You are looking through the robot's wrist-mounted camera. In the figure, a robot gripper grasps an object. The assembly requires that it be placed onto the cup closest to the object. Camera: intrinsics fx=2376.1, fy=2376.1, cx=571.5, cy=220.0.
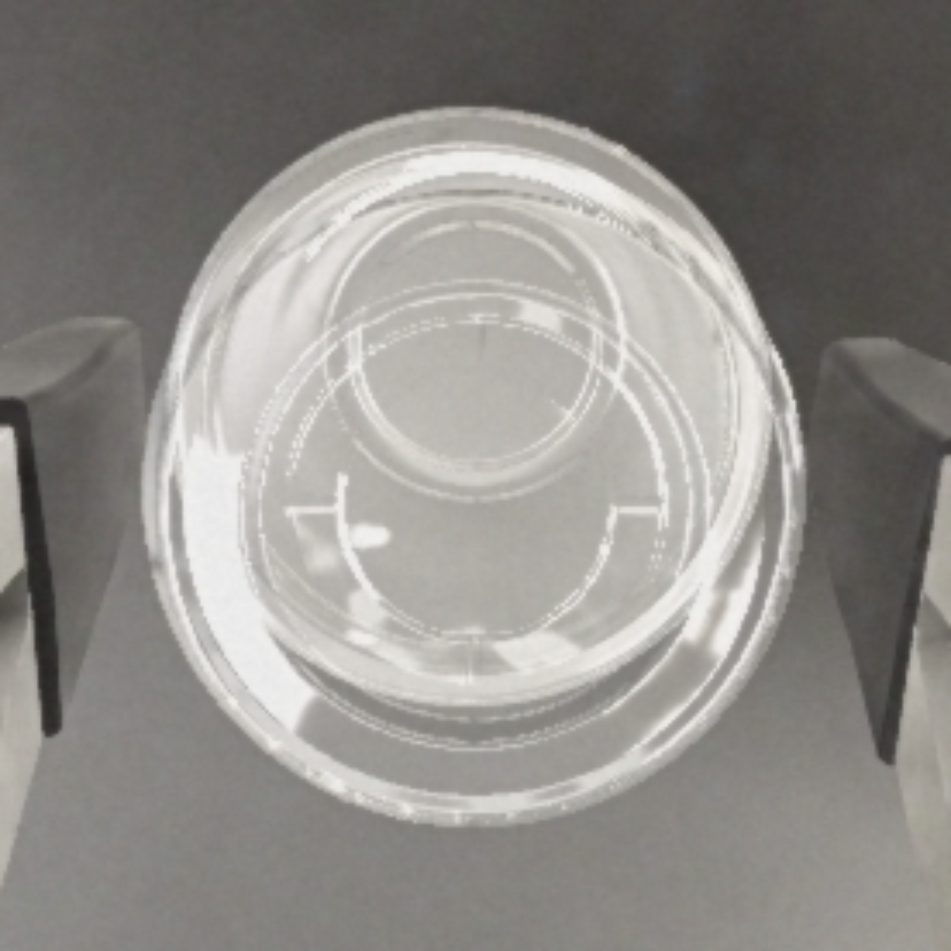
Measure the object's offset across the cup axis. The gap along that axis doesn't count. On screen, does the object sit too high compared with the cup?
No

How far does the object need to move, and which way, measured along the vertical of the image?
5 mm toward the top
